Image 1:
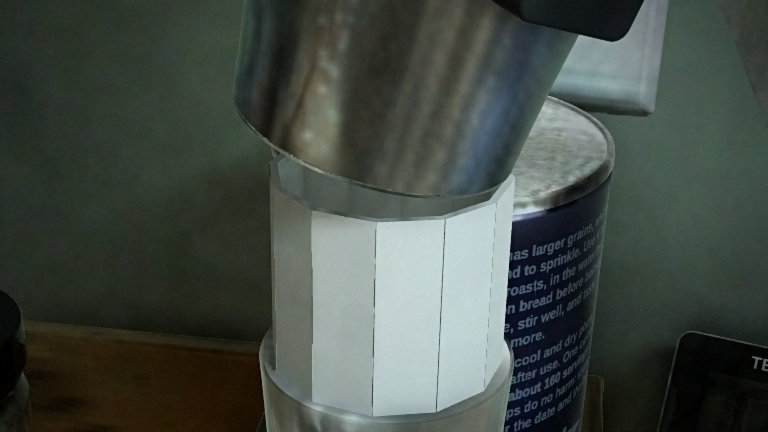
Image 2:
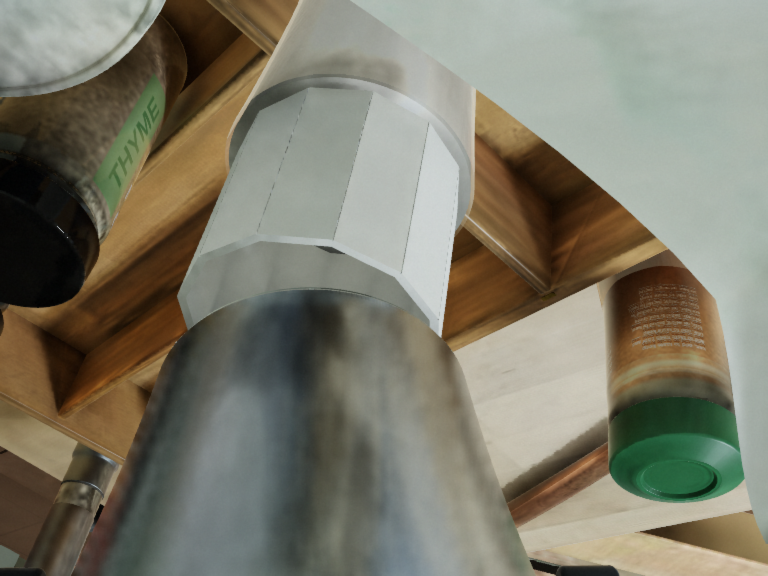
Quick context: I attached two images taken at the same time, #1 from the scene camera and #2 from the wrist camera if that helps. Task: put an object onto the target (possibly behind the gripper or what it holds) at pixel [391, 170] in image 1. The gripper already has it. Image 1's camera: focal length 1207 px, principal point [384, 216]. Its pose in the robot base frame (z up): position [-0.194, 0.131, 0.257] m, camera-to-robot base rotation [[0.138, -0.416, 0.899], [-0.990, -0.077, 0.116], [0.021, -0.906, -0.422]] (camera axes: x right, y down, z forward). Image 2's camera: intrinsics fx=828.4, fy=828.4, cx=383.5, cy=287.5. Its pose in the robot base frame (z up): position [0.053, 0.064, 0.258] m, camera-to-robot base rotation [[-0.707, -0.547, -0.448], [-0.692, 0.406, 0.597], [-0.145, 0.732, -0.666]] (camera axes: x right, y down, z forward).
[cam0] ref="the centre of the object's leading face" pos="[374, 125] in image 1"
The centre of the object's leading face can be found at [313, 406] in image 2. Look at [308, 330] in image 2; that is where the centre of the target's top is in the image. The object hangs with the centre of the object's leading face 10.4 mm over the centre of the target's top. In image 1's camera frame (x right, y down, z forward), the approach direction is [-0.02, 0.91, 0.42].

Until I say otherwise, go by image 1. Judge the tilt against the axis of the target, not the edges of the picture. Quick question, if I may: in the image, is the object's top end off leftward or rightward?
It is off 14° rightward.

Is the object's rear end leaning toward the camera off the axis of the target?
yes

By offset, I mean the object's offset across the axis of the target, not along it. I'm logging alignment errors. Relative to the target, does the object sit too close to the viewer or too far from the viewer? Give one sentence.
It sits too close to the viewer.

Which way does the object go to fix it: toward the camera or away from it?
Away from the camera, 5.6 mm.
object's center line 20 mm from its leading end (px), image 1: [406, 14]
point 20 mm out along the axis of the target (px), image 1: [394, 60]
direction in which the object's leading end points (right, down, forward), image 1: [-0.26, 0.85, 0.45]
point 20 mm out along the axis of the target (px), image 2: [280, 436]
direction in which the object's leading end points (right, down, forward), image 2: [-0.04, -0.62, 0.78]
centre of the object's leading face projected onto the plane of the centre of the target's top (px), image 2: [326, 354]
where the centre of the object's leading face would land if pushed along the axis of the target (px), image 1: [373, 182]
